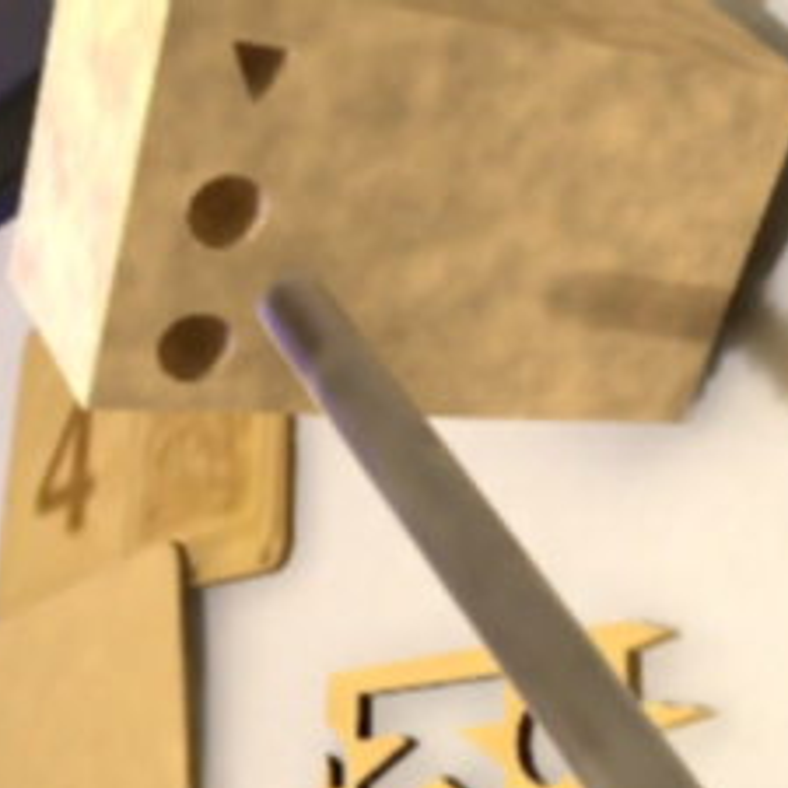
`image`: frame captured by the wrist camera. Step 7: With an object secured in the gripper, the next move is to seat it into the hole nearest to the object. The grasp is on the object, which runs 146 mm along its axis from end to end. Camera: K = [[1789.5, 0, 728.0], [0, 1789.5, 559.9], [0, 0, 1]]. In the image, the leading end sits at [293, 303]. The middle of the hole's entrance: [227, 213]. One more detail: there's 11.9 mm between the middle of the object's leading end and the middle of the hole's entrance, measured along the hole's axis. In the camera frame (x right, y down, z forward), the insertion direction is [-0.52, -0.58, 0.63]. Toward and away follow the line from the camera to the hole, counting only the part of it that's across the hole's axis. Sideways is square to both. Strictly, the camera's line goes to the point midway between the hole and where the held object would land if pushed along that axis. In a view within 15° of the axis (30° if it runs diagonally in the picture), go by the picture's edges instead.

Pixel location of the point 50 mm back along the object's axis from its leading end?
[495, 584]

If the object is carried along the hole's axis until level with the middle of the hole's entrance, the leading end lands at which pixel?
[254, 251]

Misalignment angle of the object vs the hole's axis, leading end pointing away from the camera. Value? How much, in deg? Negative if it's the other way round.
-0.8

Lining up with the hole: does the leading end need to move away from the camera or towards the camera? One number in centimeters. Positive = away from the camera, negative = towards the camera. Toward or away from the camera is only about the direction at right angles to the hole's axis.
-0.59

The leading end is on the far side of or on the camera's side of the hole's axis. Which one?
far side

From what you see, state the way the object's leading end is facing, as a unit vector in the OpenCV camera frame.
[-0.51, -0.60, 0.62]

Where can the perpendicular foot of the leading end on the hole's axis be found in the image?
[266, 264]

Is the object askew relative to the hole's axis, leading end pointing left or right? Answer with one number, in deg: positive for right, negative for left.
0.7

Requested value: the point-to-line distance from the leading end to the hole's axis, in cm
0.59 cm
